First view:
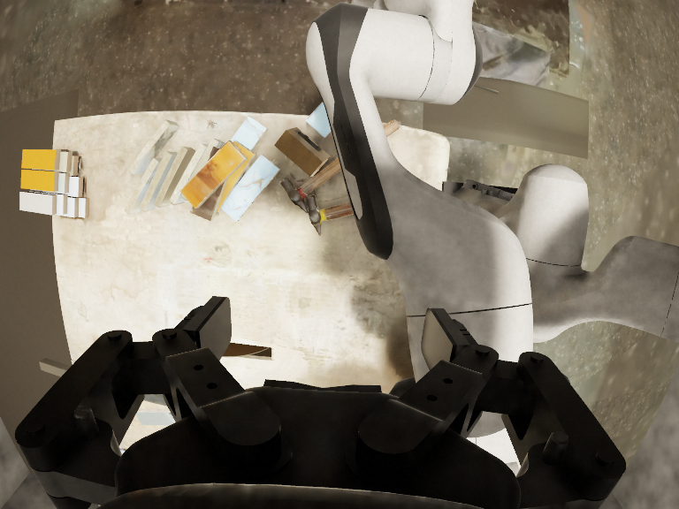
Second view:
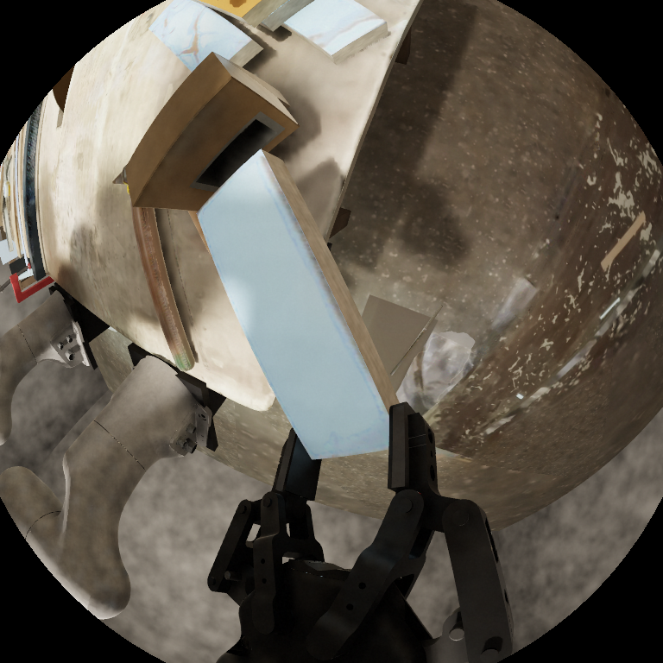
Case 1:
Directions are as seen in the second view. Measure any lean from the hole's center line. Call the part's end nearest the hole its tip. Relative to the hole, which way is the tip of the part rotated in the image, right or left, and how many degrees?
Right, 3 degrees

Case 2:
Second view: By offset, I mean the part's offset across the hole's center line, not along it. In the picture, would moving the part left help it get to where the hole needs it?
No

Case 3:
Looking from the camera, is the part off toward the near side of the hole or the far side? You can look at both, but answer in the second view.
Near side
